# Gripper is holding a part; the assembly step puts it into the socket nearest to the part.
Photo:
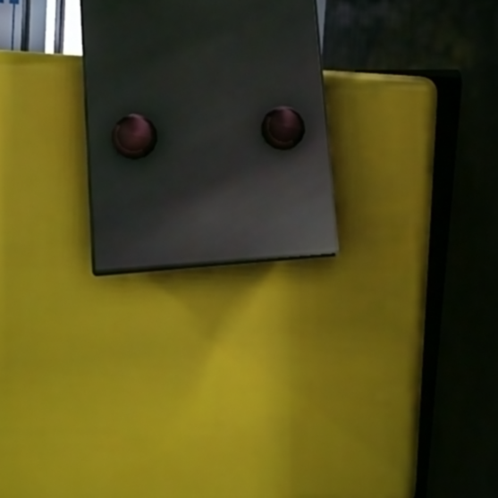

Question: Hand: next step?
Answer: Roll the part 3° clockwise, as seen from its back end. Then slide it straight in.
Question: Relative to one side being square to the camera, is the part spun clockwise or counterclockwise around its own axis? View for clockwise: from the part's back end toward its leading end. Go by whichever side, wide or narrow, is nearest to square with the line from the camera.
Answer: clockwise
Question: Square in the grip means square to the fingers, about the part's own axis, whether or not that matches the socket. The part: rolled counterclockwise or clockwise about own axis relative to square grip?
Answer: clockwise
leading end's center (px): (377, 258)
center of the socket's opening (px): (380, 255)
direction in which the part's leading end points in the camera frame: [0.99, 0.05, 0.16]
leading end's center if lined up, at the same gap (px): (377, 255)
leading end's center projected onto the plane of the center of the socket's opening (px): (381, 258)
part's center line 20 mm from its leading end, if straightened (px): (236, 253)
